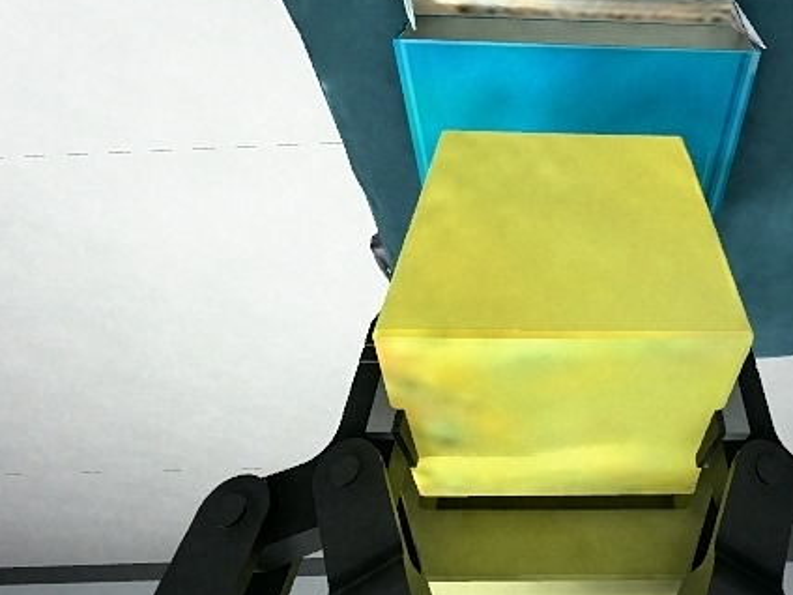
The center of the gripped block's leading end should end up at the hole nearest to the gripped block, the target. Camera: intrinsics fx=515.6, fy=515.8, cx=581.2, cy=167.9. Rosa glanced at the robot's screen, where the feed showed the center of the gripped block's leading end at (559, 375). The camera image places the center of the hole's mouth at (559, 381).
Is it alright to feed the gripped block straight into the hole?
Yes. It's lined up and straight, so push it straight in.
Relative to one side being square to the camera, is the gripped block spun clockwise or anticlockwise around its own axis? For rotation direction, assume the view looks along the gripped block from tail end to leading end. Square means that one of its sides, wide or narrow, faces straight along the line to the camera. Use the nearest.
Anticlockwise
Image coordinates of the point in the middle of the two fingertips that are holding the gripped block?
(561, 304)
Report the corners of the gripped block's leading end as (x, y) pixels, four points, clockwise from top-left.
(462, 288), (656, 291), (694, 497), (418, 498)
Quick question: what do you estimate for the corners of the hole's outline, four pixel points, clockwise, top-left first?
(462, 289), (658, 292), (694, 509), (416, 510)
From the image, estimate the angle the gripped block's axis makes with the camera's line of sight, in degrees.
32
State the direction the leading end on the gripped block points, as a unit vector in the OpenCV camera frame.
[-0.05, 0.81, 0.59]
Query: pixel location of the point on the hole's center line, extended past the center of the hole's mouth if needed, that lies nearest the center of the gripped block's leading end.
(559, 377)
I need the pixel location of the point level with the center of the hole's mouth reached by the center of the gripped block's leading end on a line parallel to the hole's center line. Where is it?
(559, 380)
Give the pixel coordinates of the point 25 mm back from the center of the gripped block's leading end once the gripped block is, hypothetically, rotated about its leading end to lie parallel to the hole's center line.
(560, 328)
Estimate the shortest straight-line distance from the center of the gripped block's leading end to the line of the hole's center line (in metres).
0.0005
